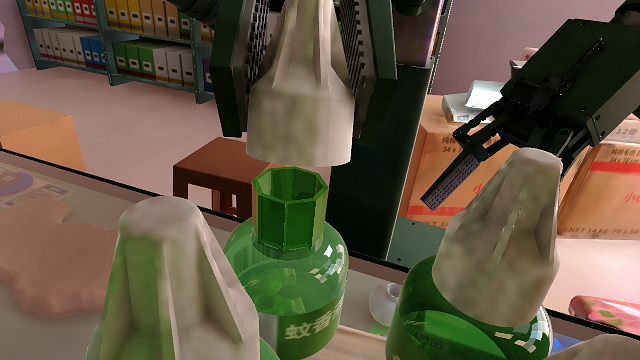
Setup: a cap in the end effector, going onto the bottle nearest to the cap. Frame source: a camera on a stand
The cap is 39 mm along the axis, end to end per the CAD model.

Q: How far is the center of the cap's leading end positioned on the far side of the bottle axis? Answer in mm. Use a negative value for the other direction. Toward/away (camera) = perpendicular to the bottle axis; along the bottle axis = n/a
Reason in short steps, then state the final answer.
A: Lower end at (298, 155), bottle at (290, 183)
Gap along the axis ≈ 10.3 mm
Pushed straight on, it lands at (296, 189)
Its miss has a component of 5.5 px to the near side
Scale that way ≈ 1.82 px/mm
Offset = 5.5 / 1.82 = 3.0 mm
Answer: -3.0
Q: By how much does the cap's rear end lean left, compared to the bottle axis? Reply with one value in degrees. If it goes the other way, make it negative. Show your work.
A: Lower end at (298, 155)
30 mm back along its center line: (307, 32)
If it were straight, that would be at (306, 32)
The difference has a component of 0.9 px right
At about 4.36 px/mm, that's 0.9 / 4.36 = 0.2 mm
Its rear end leans asin(0.2 / 30) = 0° that way
Answer: 0
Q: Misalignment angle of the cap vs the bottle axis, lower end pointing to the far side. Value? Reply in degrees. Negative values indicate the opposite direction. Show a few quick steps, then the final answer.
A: If it were straight, the cap would be seen about 65° from end-on
It's seen about 79° from end-on
Its rear end leans 79 - 65 = 14° to the far side, so its lower end points to the near side
Answer: -14
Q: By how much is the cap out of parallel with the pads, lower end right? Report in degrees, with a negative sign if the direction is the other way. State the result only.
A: -1
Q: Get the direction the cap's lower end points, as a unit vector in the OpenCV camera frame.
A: [-0.09, 0.96, 0.26]
